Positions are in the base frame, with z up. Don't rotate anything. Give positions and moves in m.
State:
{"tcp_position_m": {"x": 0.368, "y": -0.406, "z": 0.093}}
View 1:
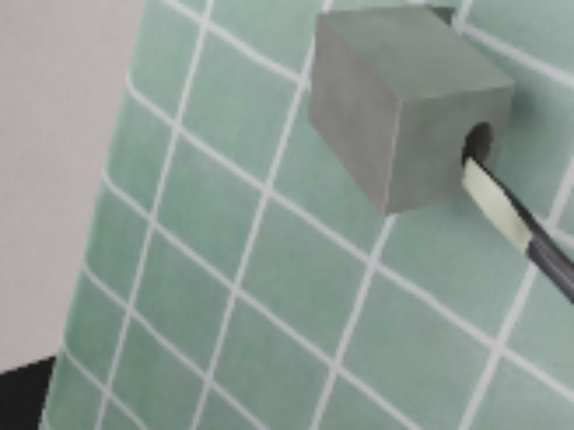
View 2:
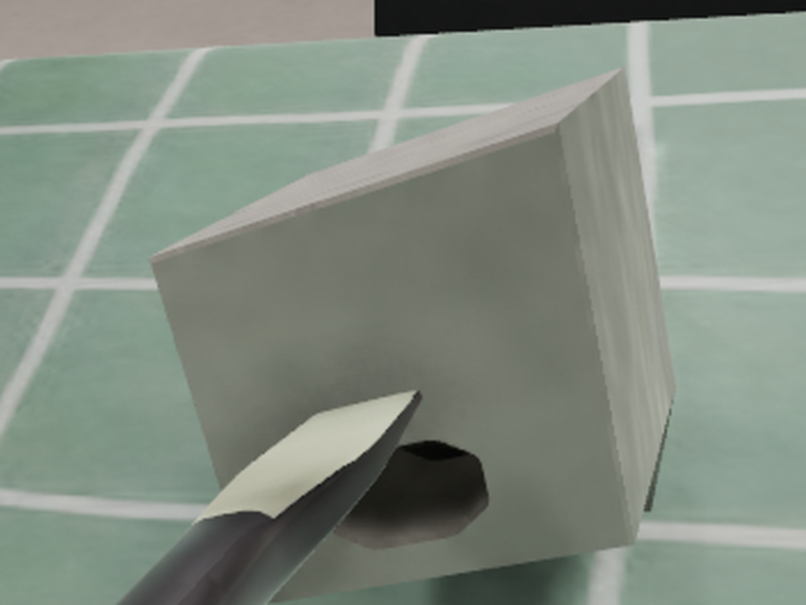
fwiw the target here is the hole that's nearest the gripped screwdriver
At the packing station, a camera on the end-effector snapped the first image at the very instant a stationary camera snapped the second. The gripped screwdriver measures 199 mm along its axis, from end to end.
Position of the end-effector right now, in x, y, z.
{"x": 0.368, "y": -0.406, "z": 0.093}
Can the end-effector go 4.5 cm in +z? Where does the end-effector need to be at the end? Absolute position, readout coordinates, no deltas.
{"x": 0.368, "y": -0.406, "z": 0.138}
